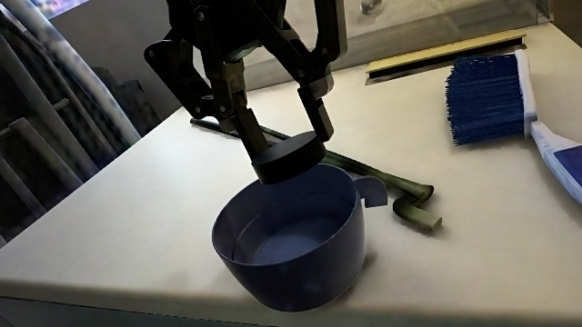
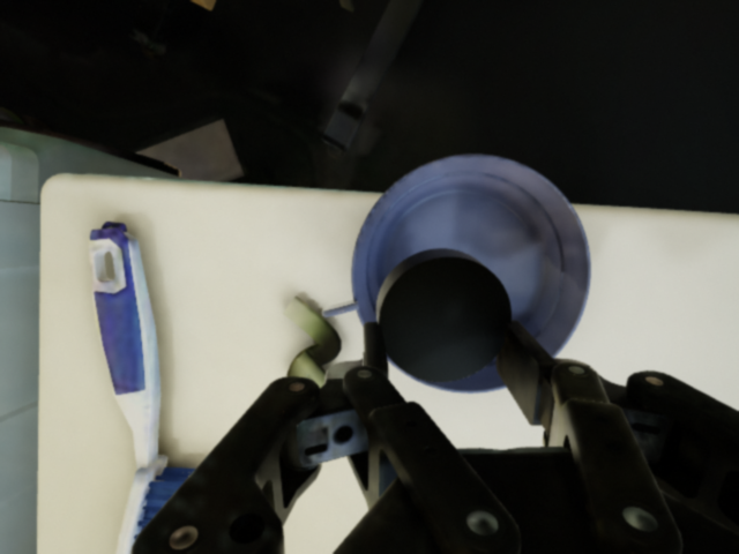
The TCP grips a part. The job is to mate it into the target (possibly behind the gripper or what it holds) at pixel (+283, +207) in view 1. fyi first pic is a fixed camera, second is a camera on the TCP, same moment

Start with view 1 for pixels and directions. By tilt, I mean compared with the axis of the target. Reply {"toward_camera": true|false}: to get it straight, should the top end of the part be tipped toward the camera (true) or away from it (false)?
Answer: {"toward_camera": true}
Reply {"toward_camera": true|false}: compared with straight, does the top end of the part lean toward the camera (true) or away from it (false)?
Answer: {"toward_camera": false}
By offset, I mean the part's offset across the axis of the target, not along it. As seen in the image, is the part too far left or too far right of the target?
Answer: Too far right
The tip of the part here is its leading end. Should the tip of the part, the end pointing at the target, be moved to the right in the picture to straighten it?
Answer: No
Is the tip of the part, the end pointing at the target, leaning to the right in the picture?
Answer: Yes
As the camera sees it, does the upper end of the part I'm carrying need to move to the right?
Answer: Yes
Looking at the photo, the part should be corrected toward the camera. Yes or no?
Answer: Yes
